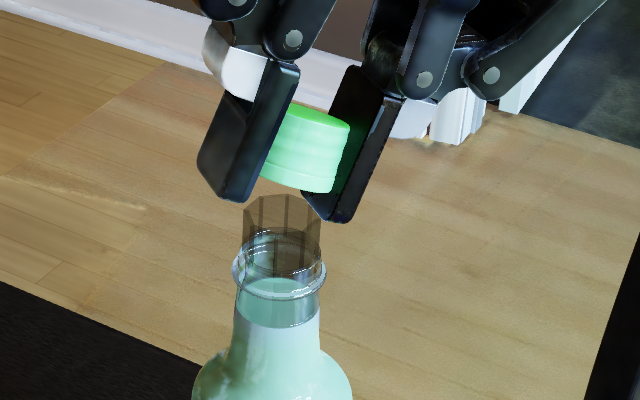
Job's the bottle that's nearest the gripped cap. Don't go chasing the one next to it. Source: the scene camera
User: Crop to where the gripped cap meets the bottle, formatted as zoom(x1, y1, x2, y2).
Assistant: zoom(140, 70, 350, 280)
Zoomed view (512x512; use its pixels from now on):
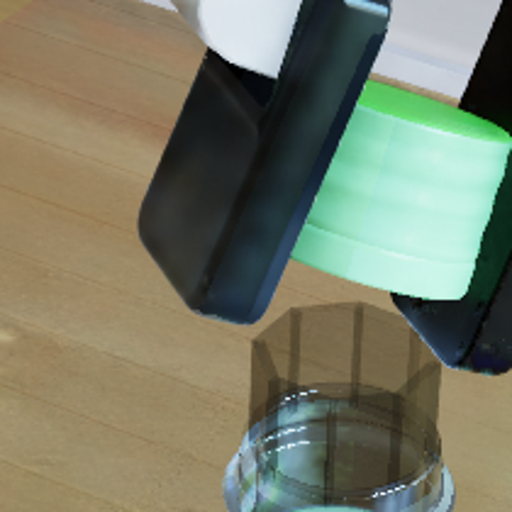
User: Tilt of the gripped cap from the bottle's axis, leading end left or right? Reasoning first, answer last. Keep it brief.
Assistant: Leading end at (348, 259)
10 mm back along its center line: (377, 169)
If it were straight, that would be at (353, 178)
The difference has a component of 23.7 px right
At about 9.57 px/mm, that's 23.7 / 9.57 = 2.5 mm
Its rear end leans asin(2.5 / 10) = 14° that way, so its leading end points left
Answer: Left
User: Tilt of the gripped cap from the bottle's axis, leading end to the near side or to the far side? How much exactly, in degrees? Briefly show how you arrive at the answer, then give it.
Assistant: If it were straight, the gripped cap would be seen about 58° from end-on
It's seen about 81° from end-on
Its rear end leans 81 - 58 = 23° to the far side, so its leading end points to the near side
Answer: 23° to the near side
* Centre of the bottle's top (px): (346, 351)
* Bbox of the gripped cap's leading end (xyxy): [232, 219, 464, 301]
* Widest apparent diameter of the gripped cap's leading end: 243 px
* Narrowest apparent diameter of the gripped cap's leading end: 38 px
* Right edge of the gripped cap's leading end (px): (464, 295)
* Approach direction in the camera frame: [-0.06, 0.84, 0.55]
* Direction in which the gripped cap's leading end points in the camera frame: [-0.30, 0.94, 0.16]
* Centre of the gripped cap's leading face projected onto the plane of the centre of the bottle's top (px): (343, 352)
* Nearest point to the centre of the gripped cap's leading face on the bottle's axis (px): (351, 258)
